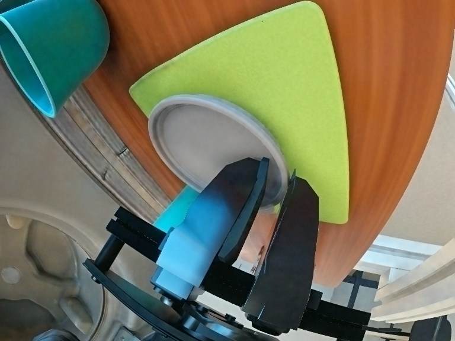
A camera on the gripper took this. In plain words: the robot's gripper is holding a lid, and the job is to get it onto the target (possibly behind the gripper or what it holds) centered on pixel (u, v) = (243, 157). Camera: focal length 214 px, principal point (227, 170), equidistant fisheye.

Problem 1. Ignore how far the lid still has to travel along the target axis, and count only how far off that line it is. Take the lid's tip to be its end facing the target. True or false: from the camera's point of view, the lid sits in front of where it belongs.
True
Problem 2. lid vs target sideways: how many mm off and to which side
10.7 mm, left
